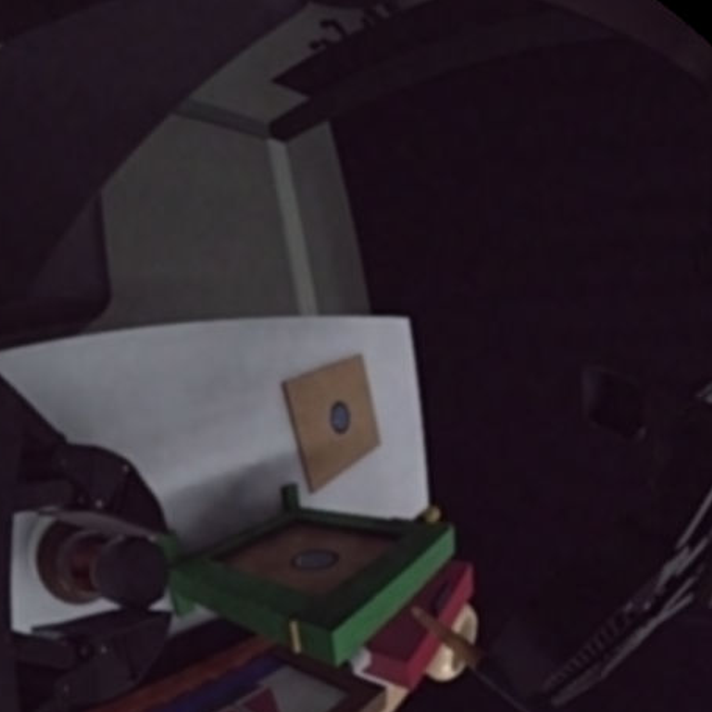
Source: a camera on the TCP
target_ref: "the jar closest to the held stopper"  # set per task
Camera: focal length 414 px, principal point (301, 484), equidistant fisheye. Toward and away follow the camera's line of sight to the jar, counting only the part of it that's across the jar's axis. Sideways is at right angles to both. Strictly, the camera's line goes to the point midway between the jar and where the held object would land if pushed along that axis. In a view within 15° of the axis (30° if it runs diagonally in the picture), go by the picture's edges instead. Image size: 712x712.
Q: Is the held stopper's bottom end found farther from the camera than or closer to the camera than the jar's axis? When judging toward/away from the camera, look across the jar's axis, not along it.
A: Farther

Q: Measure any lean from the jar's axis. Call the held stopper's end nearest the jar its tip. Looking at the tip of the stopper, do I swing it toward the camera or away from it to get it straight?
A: Away

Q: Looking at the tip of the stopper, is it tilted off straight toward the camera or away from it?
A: Toward

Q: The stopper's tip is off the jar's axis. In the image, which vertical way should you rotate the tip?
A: Up
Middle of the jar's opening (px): (93, 567)
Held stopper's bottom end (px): (105, 572)
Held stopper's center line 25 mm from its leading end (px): (140, 572)
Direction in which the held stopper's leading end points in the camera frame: [-0.91, 0.13, 0.40]
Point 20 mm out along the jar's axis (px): (108, 578)
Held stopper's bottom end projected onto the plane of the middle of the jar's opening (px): (97, 567)
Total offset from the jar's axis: 2.3 mm
